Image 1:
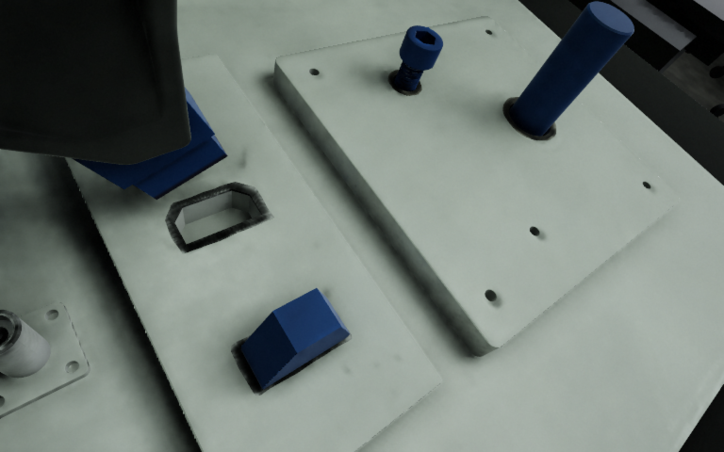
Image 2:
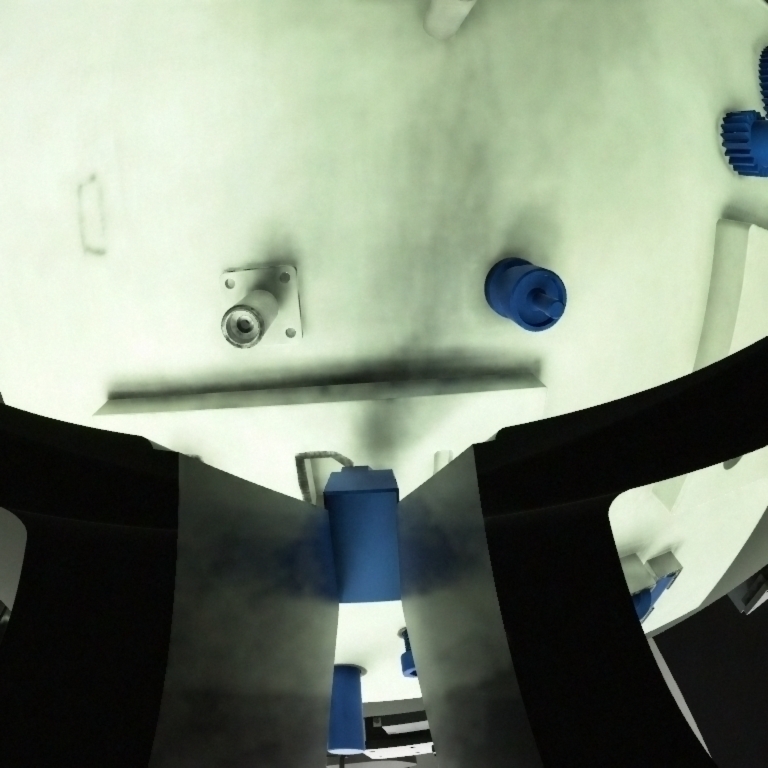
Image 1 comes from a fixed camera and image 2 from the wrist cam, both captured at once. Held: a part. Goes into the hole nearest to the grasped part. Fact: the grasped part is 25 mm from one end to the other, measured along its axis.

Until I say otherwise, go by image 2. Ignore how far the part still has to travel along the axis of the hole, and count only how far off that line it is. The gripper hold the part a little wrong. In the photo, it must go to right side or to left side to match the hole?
Left side
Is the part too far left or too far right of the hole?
right
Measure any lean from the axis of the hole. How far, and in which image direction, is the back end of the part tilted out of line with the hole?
3° to the left
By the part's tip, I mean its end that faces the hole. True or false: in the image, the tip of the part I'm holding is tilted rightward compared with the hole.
True
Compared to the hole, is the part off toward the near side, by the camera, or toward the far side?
Toward the near side, 4.1 mm.
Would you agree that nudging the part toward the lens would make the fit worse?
Yes
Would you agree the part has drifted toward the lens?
Yes
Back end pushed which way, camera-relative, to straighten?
Away from the camera.
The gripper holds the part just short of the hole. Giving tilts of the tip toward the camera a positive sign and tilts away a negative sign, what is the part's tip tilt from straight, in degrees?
-25°
